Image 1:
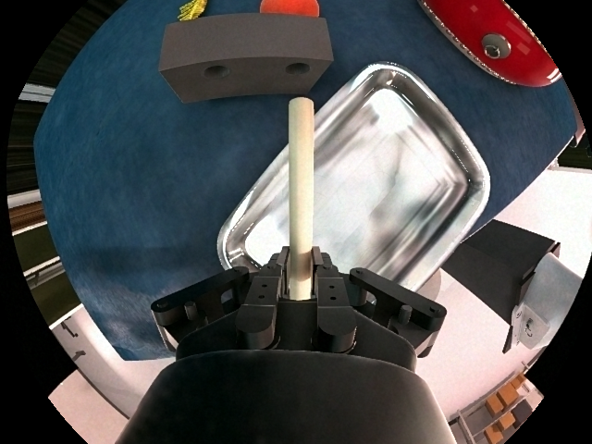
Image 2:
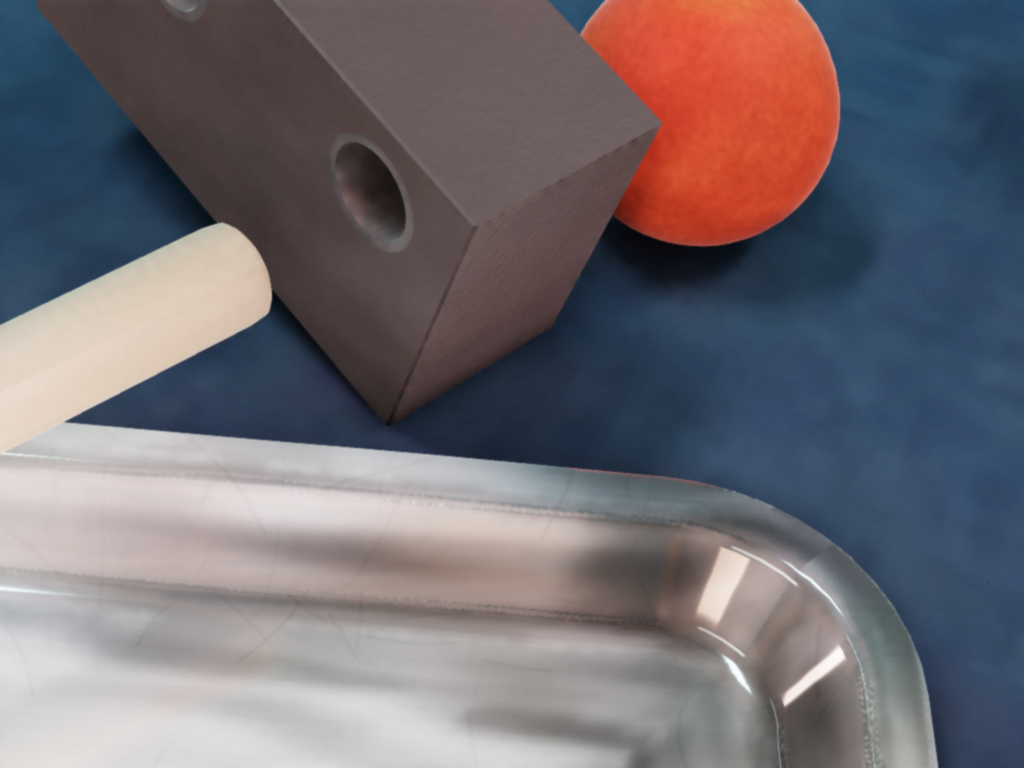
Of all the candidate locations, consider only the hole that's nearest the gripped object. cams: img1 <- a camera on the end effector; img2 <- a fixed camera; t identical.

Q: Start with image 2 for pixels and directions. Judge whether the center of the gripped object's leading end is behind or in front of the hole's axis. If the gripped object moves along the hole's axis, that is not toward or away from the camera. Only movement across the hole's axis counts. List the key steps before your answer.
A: Image 2: leading end at (252, 264), hole at (369, 192)
Image 1: leading end at (301, 99), hole at (297, 69)
Let g be the gap along the axis, d the offset away from image 2's camera, and s the offset downward in image 2
s ≈ 1.4 mm
In image 2 it looks 21.2 mm out along the axis: 0.86 g + 0.51 d = 21.2
In image 1 it looks 0.2 mm across the axis (right is positive): -0.67 d + 0.74 s = 0.2
Solving: g = 23.9 mm, d = 1.2 mm
Final answer: Behind
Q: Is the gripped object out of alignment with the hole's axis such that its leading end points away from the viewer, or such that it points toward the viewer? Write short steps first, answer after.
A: Leading end at (252, 264)
30 mm back along its center line: (80, 350)
If it were straight, that would be at (88, 350)
The difference has a component of 8.1 px away from the viewer
At about 2.41 px/mm, that's 8.1 / 2.41 = 3.4 mm
Its rear end leans asin(3.4 / 30) = 7° that way, so its leading end points toward the viewer
Final answer: Toward
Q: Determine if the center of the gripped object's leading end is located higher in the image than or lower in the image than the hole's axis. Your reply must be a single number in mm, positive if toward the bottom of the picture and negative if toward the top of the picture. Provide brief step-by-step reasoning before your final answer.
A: Leading end at (252, 264), hole at (369, 192)
Gap along the axis ≈ 23.8 mm
Pushed straight in, it lands at (370, 202)
Its miss has a component of 8.9 px toward the bottom of the picture
Scale that way ≈ 6.27 px/mm
Offset = 8.9 / 6.27 = 1.4 mm
Final answer: 1.4
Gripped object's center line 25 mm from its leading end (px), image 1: (301, 134)
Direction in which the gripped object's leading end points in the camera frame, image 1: [0.00, -0.96, -0.28]
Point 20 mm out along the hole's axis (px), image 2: (271, 244)
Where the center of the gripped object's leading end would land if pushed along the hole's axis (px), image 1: (298, 70)
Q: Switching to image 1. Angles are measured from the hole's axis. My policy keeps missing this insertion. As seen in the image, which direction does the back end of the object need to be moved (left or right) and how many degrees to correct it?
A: Right, 5 degrees
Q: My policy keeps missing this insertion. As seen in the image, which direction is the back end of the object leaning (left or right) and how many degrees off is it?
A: Left, 5 degrees
